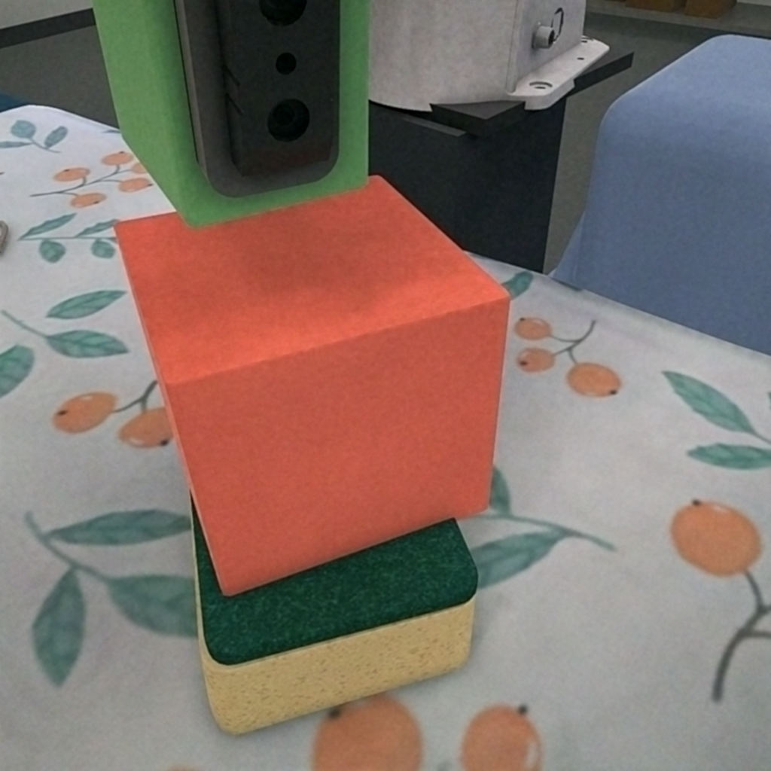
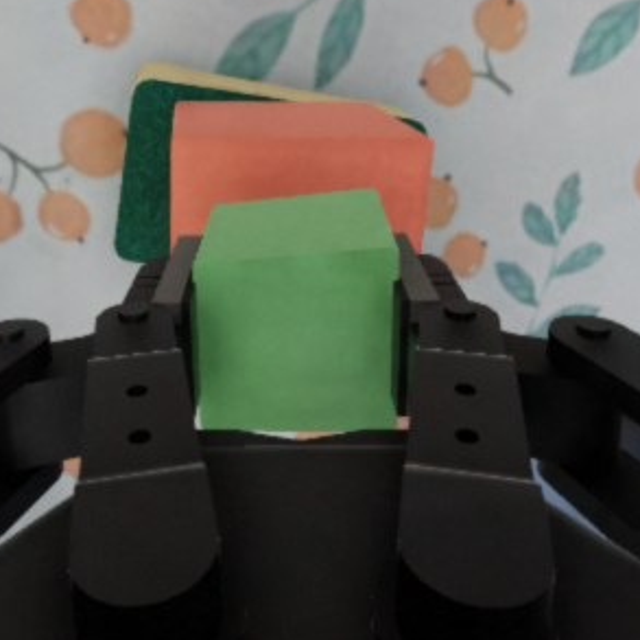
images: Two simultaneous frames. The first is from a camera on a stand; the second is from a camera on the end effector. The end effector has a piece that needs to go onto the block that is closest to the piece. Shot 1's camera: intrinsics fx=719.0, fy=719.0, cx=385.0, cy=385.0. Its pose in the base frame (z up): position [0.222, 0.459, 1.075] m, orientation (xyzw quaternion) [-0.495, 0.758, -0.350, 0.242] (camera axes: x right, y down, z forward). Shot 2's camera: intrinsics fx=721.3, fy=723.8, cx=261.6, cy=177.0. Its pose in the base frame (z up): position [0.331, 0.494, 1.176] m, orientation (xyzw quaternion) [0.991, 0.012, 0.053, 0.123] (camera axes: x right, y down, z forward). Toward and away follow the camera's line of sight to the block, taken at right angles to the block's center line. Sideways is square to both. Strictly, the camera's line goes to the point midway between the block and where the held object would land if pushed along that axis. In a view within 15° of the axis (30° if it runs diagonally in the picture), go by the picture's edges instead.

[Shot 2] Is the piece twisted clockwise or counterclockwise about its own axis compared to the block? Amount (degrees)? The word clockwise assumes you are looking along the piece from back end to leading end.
Counterclockwise, 3 deg
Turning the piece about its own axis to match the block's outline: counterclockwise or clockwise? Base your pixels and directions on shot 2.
Clockwise
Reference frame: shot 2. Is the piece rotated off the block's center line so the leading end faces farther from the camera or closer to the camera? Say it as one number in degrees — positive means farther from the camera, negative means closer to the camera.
3
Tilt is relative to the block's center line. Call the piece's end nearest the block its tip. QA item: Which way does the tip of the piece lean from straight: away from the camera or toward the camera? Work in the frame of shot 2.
The tip leans 3° away from the camera.
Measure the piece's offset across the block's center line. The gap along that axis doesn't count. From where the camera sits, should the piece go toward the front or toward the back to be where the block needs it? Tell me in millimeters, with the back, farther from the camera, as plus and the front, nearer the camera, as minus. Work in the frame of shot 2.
+11 mm
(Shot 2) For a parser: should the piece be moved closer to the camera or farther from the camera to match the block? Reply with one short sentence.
It should be moved farther from the camera.
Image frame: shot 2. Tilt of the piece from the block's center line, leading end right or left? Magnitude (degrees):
Right, 6 deg
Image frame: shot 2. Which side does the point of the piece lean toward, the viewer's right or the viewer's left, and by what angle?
The viewer's right, 6°
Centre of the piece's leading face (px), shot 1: (242, 162)
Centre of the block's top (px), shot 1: (294, 254)
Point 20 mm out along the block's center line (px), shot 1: (284, 169)
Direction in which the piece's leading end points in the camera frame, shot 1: [-0.02, 0.69, 0.72]
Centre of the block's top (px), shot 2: (299, 266)
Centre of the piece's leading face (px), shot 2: (295, 267)
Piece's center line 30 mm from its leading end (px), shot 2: (298, 322)
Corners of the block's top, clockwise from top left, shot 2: (169, 133), (436, 138), (412, 383), (168, 388)
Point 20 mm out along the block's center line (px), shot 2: (311, 296)
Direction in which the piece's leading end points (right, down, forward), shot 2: [0.02, -0.23, 0.97]
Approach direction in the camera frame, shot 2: [-0.10, -0.25, 0.96]
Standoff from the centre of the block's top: 25 mm
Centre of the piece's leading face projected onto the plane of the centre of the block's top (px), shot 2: (281, 232)
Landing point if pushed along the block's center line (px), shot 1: (259, 275)
